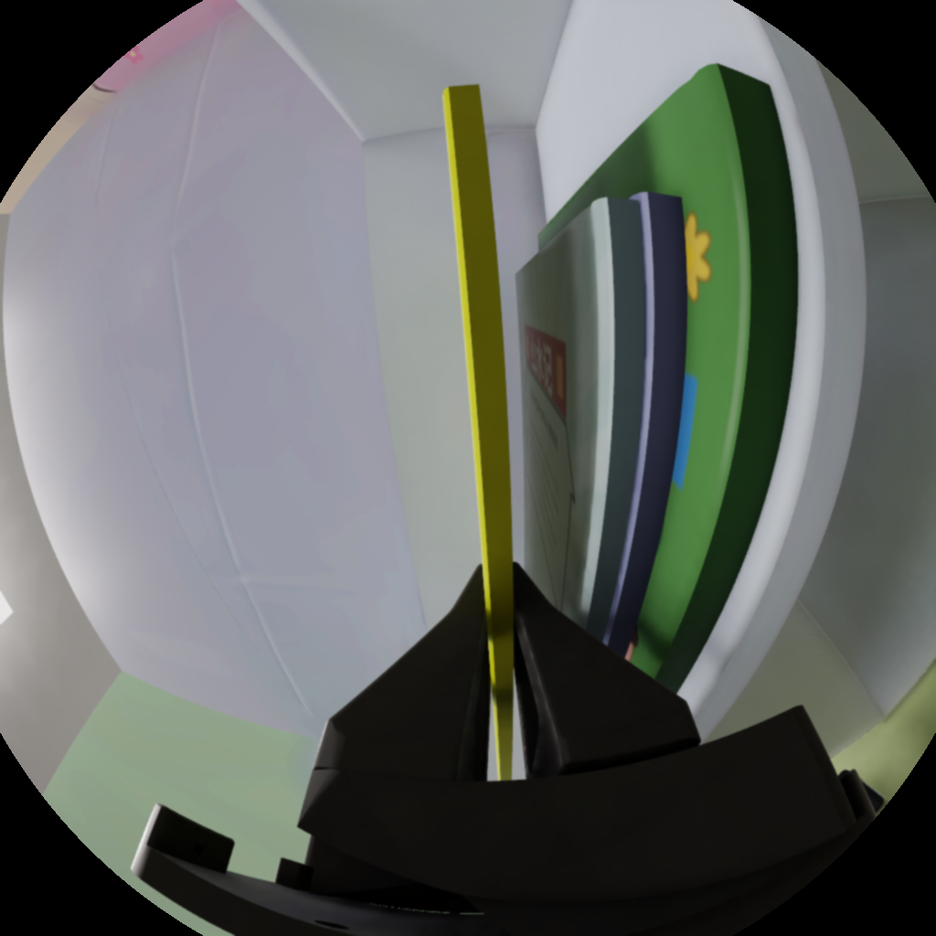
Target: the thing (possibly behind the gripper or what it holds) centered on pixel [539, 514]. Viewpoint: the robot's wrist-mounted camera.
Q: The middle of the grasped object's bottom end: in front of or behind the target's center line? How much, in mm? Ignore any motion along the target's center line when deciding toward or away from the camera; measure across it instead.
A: Unclear from this view: somewhere between 2 mm behind and 17 mm behind. I'd look again from closer, or from another side.
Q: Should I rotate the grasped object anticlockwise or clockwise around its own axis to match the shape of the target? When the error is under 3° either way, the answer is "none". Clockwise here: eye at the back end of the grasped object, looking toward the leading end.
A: none
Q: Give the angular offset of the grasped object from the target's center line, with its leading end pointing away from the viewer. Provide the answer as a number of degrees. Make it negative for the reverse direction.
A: 1
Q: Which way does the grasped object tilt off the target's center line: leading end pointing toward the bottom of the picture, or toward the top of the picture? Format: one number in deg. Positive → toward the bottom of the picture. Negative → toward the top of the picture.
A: 0
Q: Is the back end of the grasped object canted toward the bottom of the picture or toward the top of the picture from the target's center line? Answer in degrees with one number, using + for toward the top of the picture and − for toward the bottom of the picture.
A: 0
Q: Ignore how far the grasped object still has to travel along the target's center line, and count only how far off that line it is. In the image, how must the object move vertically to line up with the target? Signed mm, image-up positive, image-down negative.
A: -10 mm
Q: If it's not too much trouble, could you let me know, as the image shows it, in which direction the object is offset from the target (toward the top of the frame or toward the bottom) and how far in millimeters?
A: Toward the top of the frame, 10 mm
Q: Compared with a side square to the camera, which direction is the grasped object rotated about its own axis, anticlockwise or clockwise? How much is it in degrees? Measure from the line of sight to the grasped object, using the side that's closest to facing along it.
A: clockwise, 28°
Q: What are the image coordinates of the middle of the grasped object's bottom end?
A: (499, 493)
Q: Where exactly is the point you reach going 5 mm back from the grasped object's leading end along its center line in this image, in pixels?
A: (487, 493)
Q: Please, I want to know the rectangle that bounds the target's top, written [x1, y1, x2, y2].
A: [514, 194, 591, 777]
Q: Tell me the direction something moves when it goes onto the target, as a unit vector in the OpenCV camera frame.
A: [1.00, -0.06, -0.07]
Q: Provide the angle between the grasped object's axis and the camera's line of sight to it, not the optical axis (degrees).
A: 89°
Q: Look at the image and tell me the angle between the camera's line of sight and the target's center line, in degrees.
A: 84°
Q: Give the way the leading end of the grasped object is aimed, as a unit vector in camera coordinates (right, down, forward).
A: [1.00, -0.06, -0.06]
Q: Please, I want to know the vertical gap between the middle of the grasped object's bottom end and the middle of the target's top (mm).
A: 15 mm
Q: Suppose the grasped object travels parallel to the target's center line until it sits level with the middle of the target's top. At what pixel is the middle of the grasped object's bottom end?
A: (535, 490)
